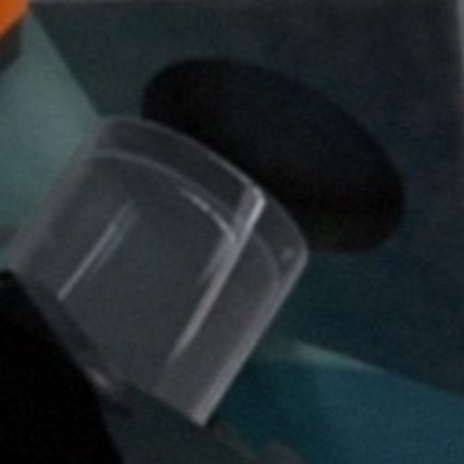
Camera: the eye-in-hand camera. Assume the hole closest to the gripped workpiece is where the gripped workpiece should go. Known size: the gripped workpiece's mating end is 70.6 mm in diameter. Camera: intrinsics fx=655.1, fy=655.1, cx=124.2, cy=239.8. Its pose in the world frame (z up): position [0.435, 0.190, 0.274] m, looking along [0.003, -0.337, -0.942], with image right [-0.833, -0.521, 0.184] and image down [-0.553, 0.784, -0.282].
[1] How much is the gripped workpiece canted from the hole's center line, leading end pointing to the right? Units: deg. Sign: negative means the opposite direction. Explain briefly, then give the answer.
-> Leading end at (195, 198)
30 mm back along its center line: (137, 285)
If it were straight, that would be at (141, 283)
The difference has a component of 3.0 px to the left
At about 3.7 px/mm, that's 3.0 / 3.7 = 0.8 mm
Its rear end leans asin(0.8 / 30) = 2° that way, so its leading end points to the right
Final answer: 2

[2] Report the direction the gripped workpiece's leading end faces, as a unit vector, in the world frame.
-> [-0.02, -0.99, 0.12]

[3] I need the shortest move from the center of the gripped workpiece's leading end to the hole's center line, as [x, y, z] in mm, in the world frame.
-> [-8.6, 0.0, 22.3]

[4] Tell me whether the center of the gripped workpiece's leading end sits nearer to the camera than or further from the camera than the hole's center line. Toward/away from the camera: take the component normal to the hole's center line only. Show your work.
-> Leading end at (195, 198), hole at (261, 167)
Gap along the axis ≈ 6.6 mm
Pushed straight in, it lands at (206, 180)
Its miss has a component of 39.5 px further from the camera
Scale that way ≈ 1.84 px/mm
Offset = 39.5 / 1.84 = 21.5 mm
Final answer: further

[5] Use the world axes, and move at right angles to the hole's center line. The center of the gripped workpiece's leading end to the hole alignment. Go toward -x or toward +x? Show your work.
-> Move to the right ≈ 10.5 mm, along [-1.00, 0.00, 0.09]
Move further from the camera ≈ -21.4 mm, along [-0.09, 0.00, -1.00]
x: 10.5 × -1.0 + -21.4 × -0.09 = -8.6 mm
Final answer: -x

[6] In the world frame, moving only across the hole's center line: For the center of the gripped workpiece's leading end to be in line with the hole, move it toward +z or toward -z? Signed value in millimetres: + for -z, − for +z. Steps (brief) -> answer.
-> Move to the right ≈ 10.5 mm, along [-1.00, 0.00, 0.09]
Move further from the camera ≈ -21.4 mm, along [-0.09, 0.00, -1.00]
z: 10.5 × 0.09 + -21.4 × -1.0 = 22.3 mm
Final answer: -22.3

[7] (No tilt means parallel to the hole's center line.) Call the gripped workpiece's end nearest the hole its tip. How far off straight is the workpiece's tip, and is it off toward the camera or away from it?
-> 7°, toward the camera

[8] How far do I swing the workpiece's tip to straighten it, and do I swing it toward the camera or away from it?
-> 7°, away from the camera
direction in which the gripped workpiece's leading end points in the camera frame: [0.55, -0.80, 0.22]
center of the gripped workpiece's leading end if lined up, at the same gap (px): (249, 186)
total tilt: 7°
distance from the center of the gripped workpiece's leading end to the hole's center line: 23.9 mm
